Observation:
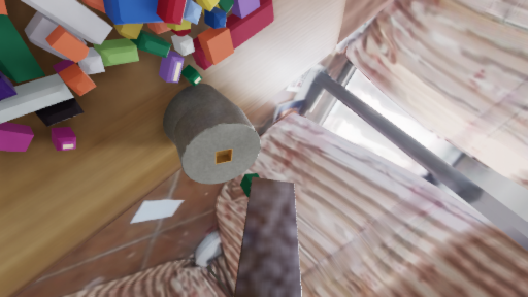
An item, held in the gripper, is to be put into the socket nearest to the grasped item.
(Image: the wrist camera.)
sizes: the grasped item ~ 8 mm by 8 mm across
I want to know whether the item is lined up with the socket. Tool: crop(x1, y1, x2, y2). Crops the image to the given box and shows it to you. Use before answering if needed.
crop(190, 80, 300, 190)
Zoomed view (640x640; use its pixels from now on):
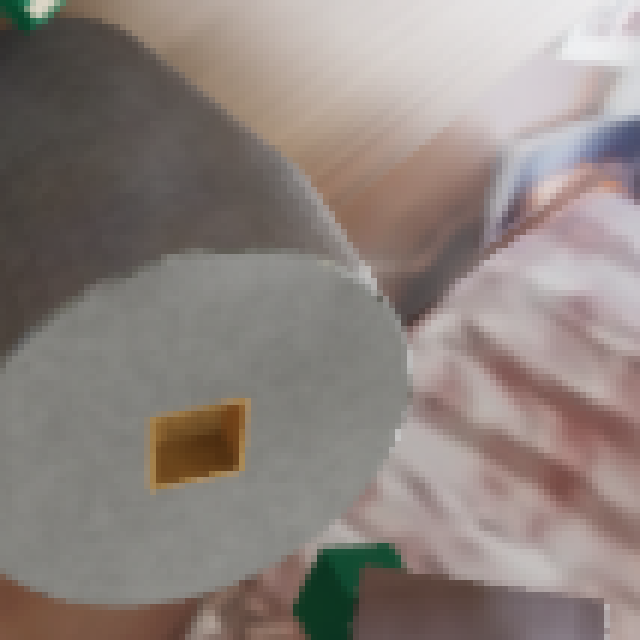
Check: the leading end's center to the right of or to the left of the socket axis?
right
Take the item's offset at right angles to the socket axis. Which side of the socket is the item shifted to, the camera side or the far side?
The camera side, 10.8 mm.
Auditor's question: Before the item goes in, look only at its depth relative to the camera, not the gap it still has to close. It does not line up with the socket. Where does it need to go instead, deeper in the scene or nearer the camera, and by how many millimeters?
Deeper in the scene, 10.8 mm
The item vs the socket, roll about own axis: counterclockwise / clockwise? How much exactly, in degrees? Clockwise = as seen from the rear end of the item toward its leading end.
Can't tell exactly from this view: somewhere between 24 degrees clockwise and 6 degrees counterclockwise. A closer look or another angle would help.
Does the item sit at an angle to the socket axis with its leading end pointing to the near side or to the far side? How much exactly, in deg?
Unclear from this view: probably between 13 degrees to the near side and 15 degrees to the far side. A closer look or another angle would help.
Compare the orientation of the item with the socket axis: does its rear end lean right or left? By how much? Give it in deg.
Hard to tell from this view: probably between 17 degrees left and 11 degrees right. A closer look or another angle would help.
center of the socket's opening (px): (198, 445)
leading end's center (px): (341, 576)
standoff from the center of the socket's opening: 3.34 cm
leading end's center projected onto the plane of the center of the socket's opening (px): (229, 355)
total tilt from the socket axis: 4 degrees
